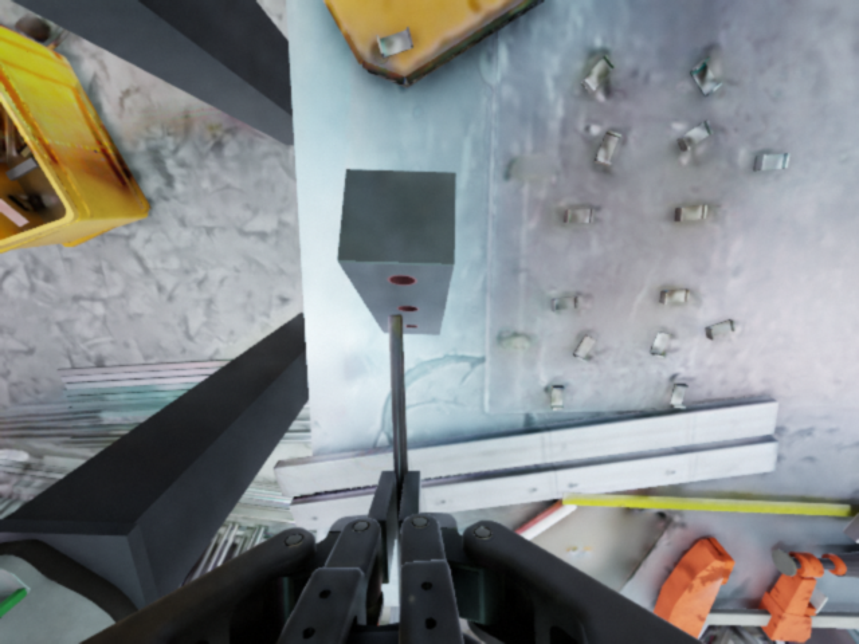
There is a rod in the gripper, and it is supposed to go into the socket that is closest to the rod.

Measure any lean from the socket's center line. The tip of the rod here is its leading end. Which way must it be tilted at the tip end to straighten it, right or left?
right
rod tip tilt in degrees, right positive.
-5
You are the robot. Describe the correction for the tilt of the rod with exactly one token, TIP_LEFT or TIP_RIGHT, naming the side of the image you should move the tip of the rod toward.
TIP_RIGHT
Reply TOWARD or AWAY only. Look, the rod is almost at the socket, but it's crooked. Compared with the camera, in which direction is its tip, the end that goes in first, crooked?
TOWARD
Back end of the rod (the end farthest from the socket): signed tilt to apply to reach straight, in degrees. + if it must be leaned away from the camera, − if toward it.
-14°
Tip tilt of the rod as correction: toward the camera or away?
As correction, the tip should be tilted 14° away from the camera.
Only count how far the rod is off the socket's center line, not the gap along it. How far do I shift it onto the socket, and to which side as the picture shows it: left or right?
5.2 mm to the right
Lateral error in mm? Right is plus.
-5.2 mm
